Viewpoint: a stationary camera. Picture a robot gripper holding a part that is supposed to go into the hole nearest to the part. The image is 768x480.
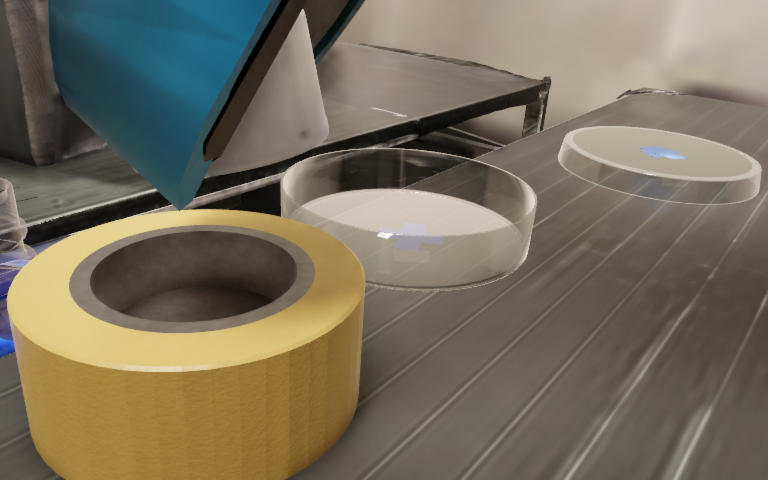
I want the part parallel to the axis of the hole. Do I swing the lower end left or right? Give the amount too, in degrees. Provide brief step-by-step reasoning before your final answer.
Lower end at (233, 146)
10 mm back along its center line: (222, 99)
If it were straight, that would be at (231, 99)
The difference has a component of 9.2 px left
At about 5.07 px/mm, that's 9.2 / 5.07 = 1.8 mm
Its top leans asin(1.8 / 10) = 10° that way, so its lower end points right
Answer: 10° left
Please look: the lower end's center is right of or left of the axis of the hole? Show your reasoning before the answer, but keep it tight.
Lower end at (233, 146), hole at (197, 270)
Gap along the axis ≈ 26.1 mm
Pushed straight in, it lands at (236, 259)
Its miss has a component of 39.2 px right
Scale that way ≈ 4.69 px/mm
Offset = 39.2 / 4.69 = 8.4 mm
Answer: right
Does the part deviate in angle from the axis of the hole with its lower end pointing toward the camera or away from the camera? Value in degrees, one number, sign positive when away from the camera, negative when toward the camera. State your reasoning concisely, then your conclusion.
If it were straight, the part would be seen about 73° from end-on
It's seen about 77° from end-on
Its top leans 77 - 73 = 4° away from the camera, so its lower end points toward the camera
Answer: -4
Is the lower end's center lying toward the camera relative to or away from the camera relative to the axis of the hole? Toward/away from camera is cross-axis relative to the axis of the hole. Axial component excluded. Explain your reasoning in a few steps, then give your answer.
Lower end at (233, 146), hole at (197, 270)
Gap along the axis ≈ 26.1 mm
Pushed straight in, it lands at (236, 259)
Its miss has a component of 9.1 px away from the camera
Scale that way ≈ 2.01 px/mm
Offset = 9.1 / 2.01 = 4.5 mm
Answer: away
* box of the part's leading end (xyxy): [133, 121, 328, 179]
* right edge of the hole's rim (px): (296, 265)
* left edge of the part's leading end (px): (133, 165)
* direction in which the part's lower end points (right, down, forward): [0.13, 0.91, 0.40]
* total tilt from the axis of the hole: 11°
